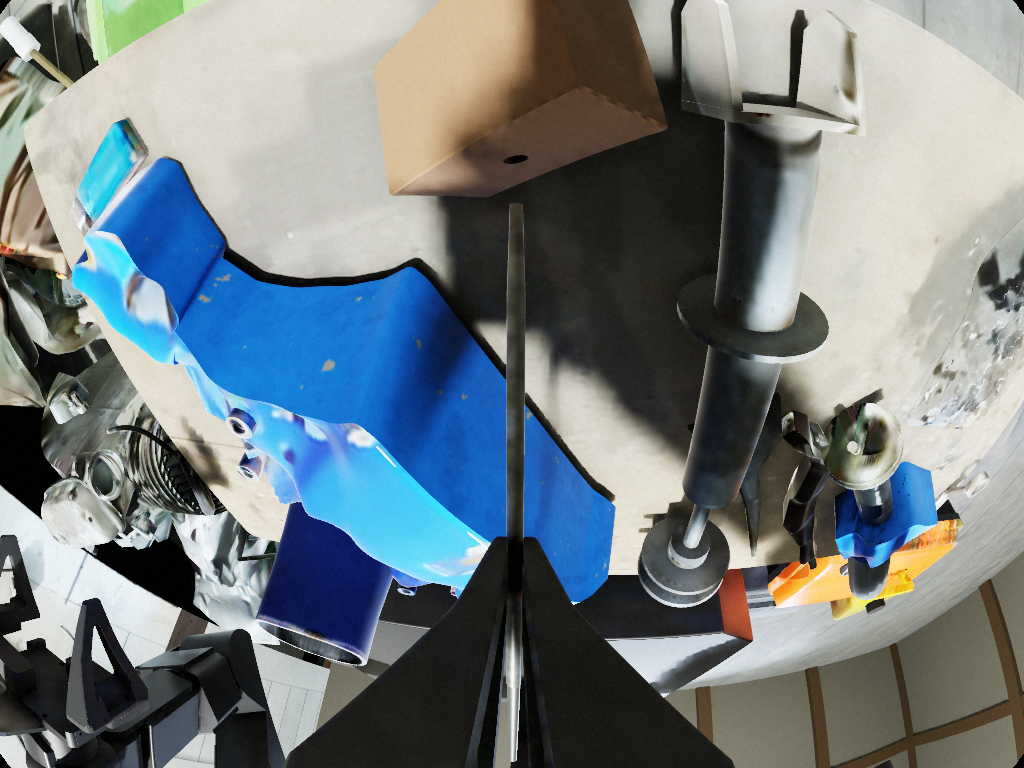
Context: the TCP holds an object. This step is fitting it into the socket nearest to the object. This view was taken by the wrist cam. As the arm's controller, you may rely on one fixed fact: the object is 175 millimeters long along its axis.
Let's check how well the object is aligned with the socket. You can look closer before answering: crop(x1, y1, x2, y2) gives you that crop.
crop(400, 100, 640, 340)
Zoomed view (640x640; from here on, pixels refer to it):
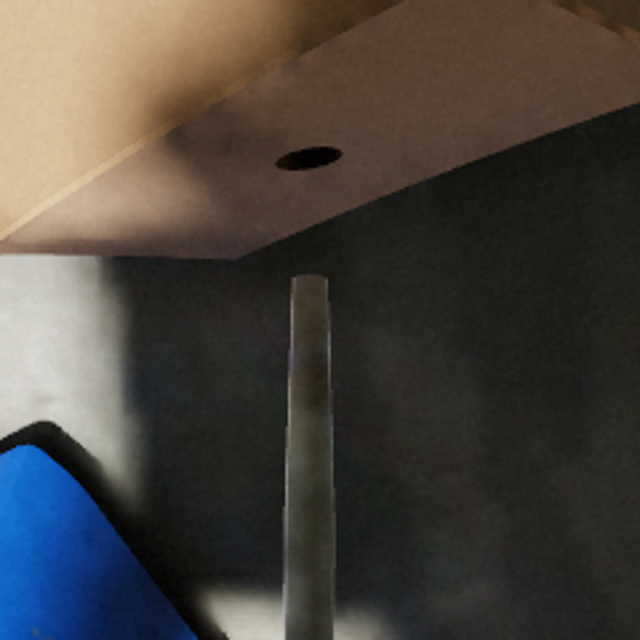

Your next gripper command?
Swing the object's rear end 10° right and 5° farther from the camera, pivoting on its leading end. Move the object 1.9 mm right. Then slide it straight in.

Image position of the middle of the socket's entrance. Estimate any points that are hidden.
[309, 158]

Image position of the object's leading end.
[310, 279]

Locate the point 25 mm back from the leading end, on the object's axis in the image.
[309, 564]

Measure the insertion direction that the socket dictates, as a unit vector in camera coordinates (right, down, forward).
[-0.17, -0.97, -0.18]

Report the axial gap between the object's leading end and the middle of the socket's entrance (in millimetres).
11.2 mm

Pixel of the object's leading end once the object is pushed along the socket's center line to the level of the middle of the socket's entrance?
[287, 160]

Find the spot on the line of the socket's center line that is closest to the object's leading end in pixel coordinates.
[331, 276]

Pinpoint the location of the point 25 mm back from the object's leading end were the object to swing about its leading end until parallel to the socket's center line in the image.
[360, 560]

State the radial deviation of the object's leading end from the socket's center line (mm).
1.9 mm

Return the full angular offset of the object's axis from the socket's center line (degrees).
11°
